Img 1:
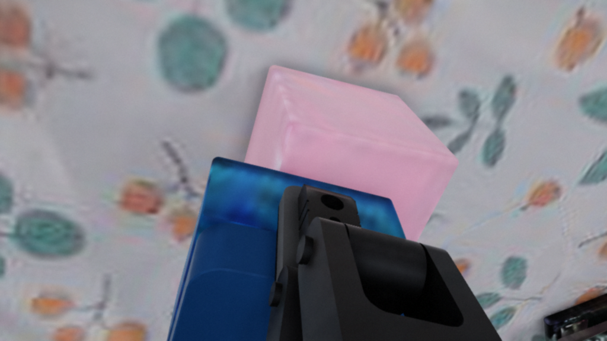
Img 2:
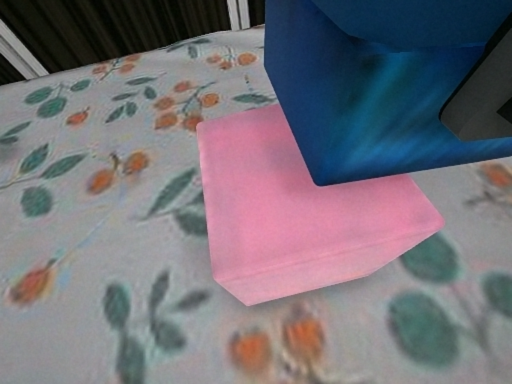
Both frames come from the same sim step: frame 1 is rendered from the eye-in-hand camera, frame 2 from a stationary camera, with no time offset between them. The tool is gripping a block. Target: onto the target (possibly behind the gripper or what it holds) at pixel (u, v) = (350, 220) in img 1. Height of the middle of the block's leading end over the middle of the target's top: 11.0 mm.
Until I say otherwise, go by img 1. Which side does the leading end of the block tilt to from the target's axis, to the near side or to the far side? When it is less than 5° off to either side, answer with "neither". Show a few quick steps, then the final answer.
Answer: Leading end at (279, 246)
10 mm back along its center line: (280, 265)
If it were straight, that would be at (283, 265)
The difference has a component of 0.8 px to the near side
At about 2.09 px/mm, that's 0.8 / 2.09 = 0.4 mm
Its tail end leans asin(0.4 / 10) = 2° that way, so its leading end points to the far side
Answer: neither
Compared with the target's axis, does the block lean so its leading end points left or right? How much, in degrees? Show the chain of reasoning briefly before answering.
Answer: Leading end at (279, 246)
10 mm back along its center line: (280, 265)
If it were straight, that would be at (283, 265)
The difference has a component of 3.0 px left
At about 2.86 px/mm, that's 3.0 / 2.86 = 1.0 mm
Its tail end leans asin(1.0 / 10) = 6° that way, so its leading end points right
Answer: right, 6°
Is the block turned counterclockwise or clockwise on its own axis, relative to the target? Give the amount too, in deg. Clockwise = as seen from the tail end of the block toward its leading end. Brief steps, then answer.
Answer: Across its leading end, its midline runs from (194, 228) to (358, 262)
Matched to the target, that would run from (193, 230) to (358, 261)
So it's rolled about 1° clockwise
Answer: clockwise, 1°
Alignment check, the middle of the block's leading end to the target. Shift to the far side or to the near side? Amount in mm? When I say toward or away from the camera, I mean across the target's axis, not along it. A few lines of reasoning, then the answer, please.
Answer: Img 1: leading end at (279, 246), target at (350, 220)
Img 2: leading end at (369, 104), target at (295, 160)
Let g be the gap along the axis, d the offset away from img 1's camera, and s the offset to the right in img 1
s ≈ -29.0 mm
In img 1 it looks -1.5 mm out along the axis: 0.66 g + 0.74 d + 0.09 s = -1.5
In img 2 it looks 24.0 mm across the axis (right is positive): -0.8 d - 0.6 s = 24.0
Solving: g = 10.9 mm, d = -8.3 mm
Answer: far side, 8.3 mm
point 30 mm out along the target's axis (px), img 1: (373, 274)
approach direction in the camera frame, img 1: [-0.18, -0.52, 0.84]
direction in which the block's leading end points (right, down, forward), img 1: [-0.07, -0.52, 0.85]
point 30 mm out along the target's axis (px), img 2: (301, 83)
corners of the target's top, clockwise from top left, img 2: (194, 120), (344, 86), (450, 223), (212, 283)
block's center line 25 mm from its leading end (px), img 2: (410, 17)
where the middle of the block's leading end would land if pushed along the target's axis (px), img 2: (359, 128)
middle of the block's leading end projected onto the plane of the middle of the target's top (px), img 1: (275, 227)
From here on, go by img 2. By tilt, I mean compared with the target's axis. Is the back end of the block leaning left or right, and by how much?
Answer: Right, 5°
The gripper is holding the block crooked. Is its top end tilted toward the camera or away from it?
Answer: away
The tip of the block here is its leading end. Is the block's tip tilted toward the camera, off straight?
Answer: Yes.
